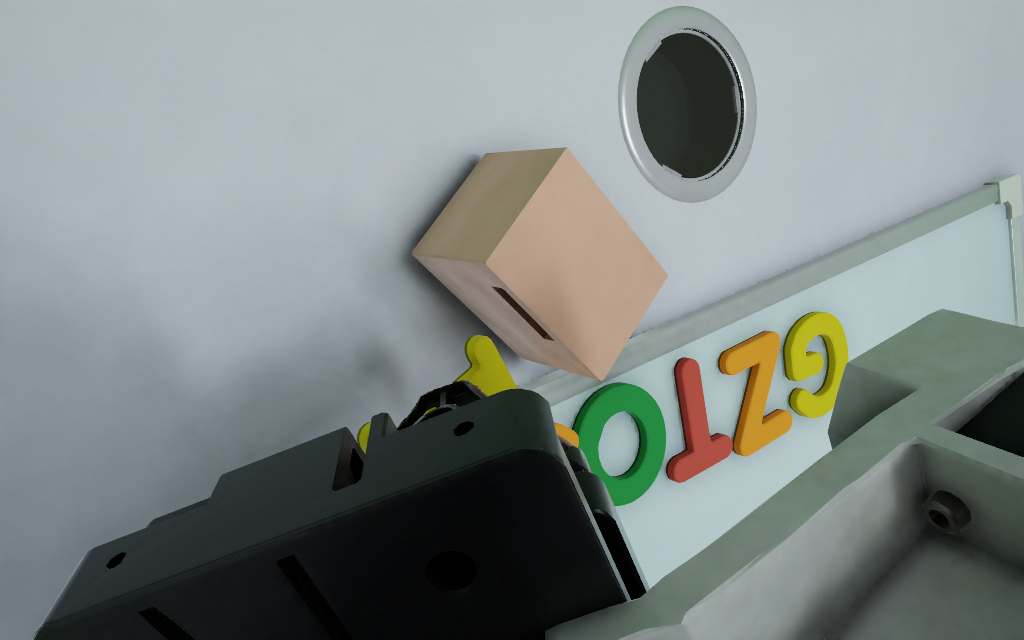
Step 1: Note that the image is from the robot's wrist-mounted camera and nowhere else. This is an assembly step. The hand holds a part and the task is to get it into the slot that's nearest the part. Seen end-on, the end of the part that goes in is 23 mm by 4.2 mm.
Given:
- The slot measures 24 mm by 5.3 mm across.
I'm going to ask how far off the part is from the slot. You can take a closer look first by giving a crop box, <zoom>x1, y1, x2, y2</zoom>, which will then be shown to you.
<zoom>470, 270, 650, 450</zoom>
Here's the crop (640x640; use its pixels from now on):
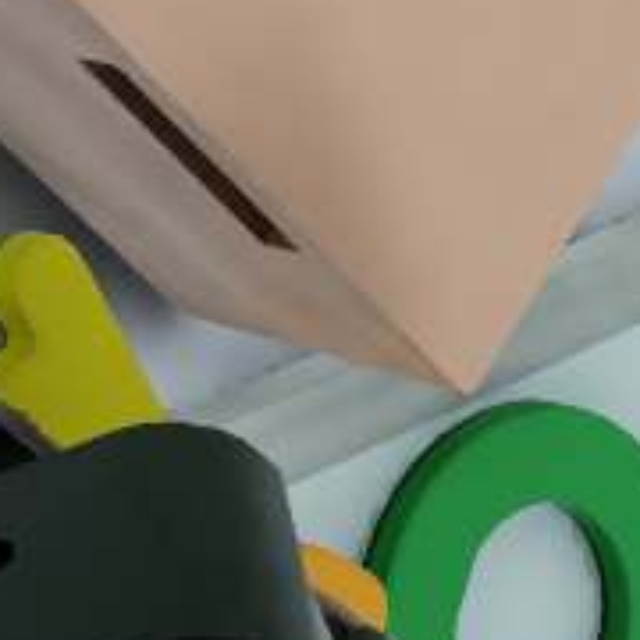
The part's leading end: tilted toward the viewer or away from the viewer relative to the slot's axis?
away
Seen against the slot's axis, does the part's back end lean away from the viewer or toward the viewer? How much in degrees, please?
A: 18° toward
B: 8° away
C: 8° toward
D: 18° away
A
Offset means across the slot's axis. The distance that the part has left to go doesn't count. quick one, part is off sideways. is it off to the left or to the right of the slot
to the right
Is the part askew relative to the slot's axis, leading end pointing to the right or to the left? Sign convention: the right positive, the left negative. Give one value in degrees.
+12
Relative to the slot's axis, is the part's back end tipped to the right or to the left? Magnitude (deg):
left, 12°
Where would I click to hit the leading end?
(116, 339)
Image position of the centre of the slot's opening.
(192, 158)
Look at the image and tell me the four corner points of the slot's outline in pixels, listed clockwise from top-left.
(75, 58), (116, 64), (305, 254), (262, 244)
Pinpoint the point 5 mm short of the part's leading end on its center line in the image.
(73, 379)
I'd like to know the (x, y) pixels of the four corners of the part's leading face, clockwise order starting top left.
(38, 221), (75, 223), (192, 455), (155, 450)
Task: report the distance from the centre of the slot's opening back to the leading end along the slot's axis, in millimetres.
14.9 mm
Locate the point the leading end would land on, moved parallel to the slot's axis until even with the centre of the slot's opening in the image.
(222, 180)
